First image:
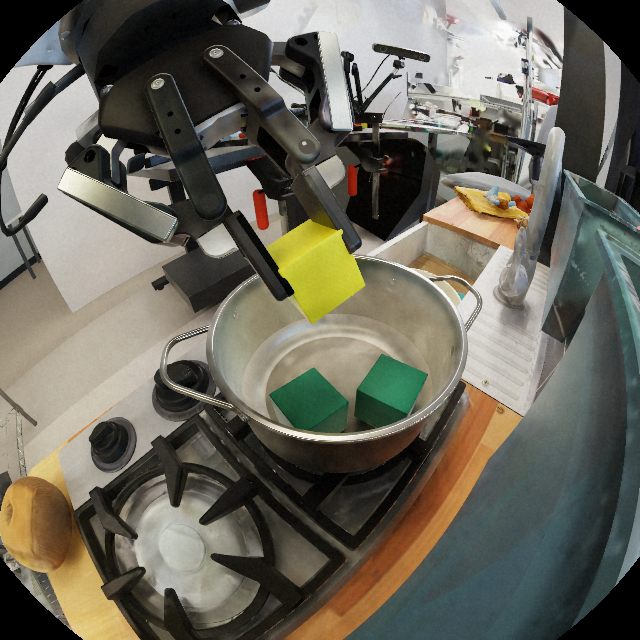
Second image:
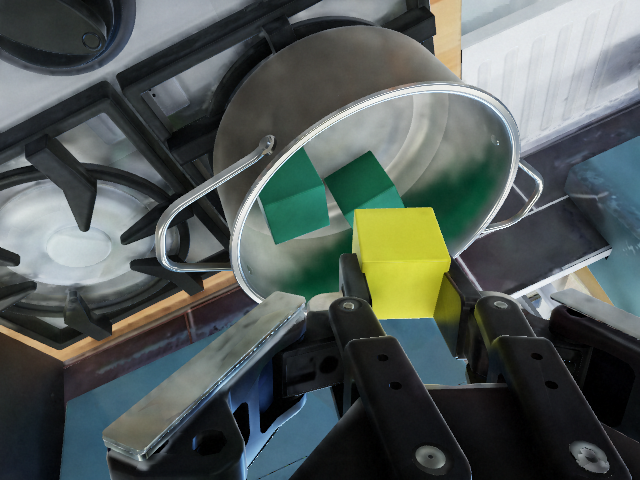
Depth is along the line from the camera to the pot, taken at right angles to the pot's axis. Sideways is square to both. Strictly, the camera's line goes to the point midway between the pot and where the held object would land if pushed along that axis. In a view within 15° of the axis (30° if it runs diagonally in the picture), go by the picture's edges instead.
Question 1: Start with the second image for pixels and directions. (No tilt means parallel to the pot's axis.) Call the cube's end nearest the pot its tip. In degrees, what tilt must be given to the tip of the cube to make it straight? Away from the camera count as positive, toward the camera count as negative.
-18°
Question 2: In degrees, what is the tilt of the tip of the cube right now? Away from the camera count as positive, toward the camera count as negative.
+18°
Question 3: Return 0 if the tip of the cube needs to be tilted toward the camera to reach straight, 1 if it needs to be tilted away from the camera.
0
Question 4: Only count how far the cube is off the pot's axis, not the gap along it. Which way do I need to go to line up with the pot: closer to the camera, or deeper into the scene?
Deeper into the scene.
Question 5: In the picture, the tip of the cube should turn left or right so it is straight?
left
